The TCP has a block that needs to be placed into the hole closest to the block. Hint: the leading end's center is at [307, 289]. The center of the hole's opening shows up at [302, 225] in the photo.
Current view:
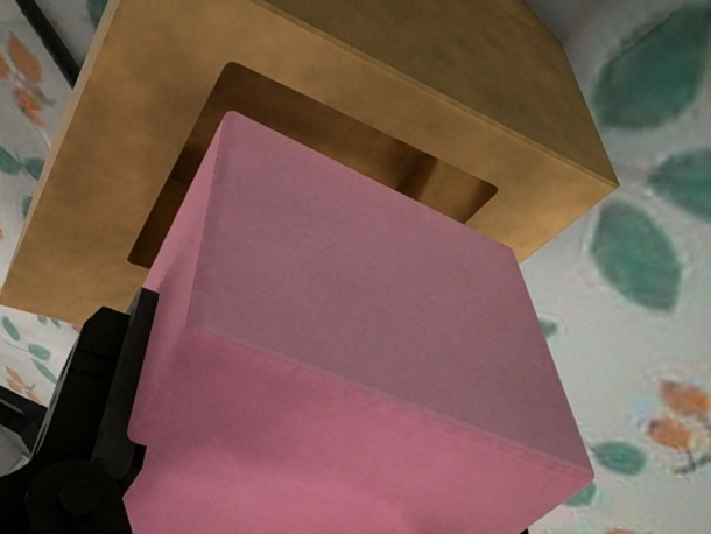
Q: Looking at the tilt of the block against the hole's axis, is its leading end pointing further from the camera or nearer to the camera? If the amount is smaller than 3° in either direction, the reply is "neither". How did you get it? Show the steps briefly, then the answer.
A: Leading end at [307, 289]
50 mm back along its center line: [305, 479]
If it were straight, that would be at [309, 501]
The difference has a component of 17.6 px nearer to the camera
At about 1.99 px/mm, that's 17.6 / 1.99 = 8.8 mm
Its back end leans asin(8.8 / 50) = 10° that way, so its leading end points further from the camera
Answer: further
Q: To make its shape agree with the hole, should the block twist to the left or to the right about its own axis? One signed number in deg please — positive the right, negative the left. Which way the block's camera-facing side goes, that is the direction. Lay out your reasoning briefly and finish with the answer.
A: Across its leading end, its midline runs from [162, 230] to [431, 339]
Matched to the hole, that would run from [163, 228] to [430, 340]
So it's rolled about 1° to the left
Answer: +1
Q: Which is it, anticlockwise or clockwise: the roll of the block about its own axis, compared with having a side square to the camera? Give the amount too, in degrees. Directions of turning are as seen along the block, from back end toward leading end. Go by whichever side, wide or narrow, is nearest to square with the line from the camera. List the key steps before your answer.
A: Across its leading end, its midline runs from [162, 230] to [431, 339]
Square to the camera, that would run from [152, 288] to [459, 290]
So it's rolled about 29° clockwise
Answer: 29° clockwise
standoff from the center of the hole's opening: 20.2 mm
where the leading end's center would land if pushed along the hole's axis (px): [306, 224]
